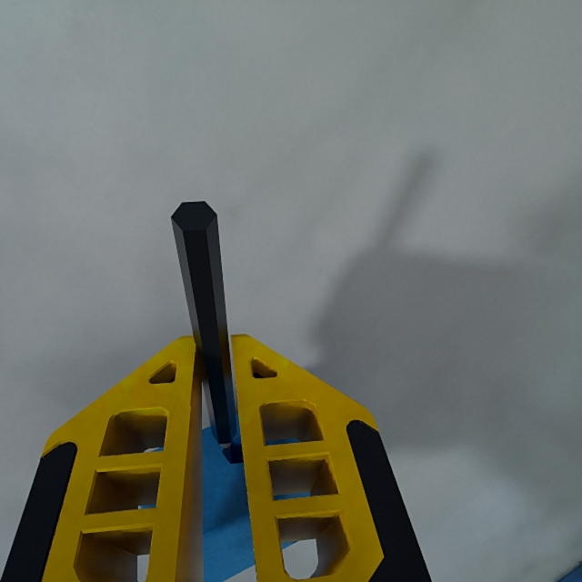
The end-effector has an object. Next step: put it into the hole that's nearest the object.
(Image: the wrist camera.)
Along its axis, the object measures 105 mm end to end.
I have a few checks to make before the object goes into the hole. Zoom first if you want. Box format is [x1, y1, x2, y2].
[170, 390, 270, 490]
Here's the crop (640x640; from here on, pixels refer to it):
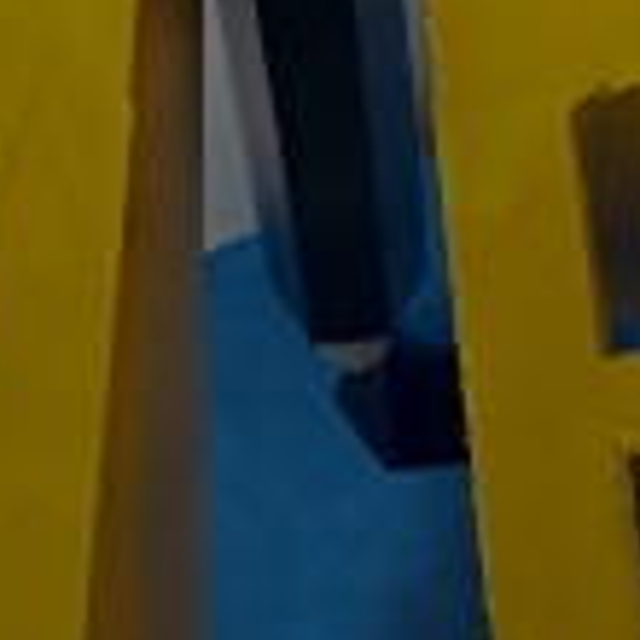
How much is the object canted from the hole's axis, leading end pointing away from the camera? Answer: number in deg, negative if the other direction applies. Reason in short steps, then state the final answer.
If it were straight, the object would be seen about 28° from end-on
It's seen about 20° from end-on
Its rear end leans 28 - 20 = 8° toward the camera, so its leading end points away from the camera
Answer: 8
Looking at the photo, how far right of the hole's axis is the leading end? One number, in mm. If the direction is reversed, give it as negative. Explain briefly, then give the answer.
Leading end at [363, 375], hole at [432, 384]
Gap along the axis ≈ 1.8 mm
Pushed straight in, it lands at [365, 392]
Its miss has a component of 67.5 px left
Scale that way ≈ 20.1 px/mm
Offset = 67.5 / 20.1 = 3.4 mm
Answer: -3.4
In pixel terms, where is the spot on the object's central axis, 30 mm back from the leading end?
[328, 124]
